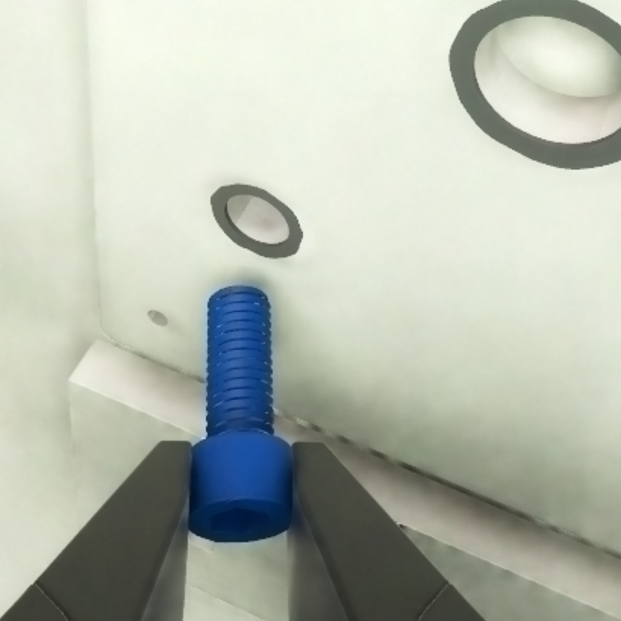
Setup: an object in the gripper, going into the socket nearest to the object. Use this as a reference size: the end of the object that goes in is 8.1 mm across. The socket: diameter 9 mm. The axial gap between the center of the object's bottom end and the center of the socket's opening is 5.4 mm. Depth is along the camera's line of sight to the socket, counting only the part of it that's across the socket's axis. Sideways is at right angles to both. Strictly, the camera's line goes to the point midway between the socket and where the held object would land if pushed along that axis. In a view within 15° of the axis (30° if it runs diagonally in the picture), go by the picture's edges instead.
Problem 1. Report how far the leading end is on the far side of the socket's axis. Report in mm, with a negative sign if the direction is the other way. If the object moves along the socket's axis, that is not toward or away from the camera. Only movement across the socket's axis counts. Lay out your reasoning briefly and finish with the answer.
Leading end at (238, 302), socket at (256, 221)
Gap along the axis ≈ 5.4 mm
Pushed straight in, it lands at (256, 272)
Its miss has a component of 43.3 px away from the camera
Scale that way ≈ 4.61 px/mm
Offset = 43.3 / 4.61 = 9.4 mm
Final answer: 9.4
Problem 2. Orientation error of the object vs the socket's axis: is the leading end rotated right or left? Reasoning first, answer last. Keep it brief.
Leading end at (238, 302)
20 mm back along its center line: (240, 453)
If it were straight, that would be at (165, 429)
The difference has a component of 77.3 px right
At about 8.5 px/mm, that's 77.3 / 8.5 = 9.1 mm
Its tail end leans asin(9.1 / 20) = 27° that way, so its leading end points left
Final answer: left
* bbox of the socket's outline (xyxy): [225, 194, 288, 247]
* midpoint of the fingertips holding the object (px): (249, 463)
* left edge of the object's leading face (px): (208, 297)
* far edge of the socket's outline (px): (245, 240)
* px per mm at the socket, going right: 7.8
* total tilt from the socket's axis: 27°
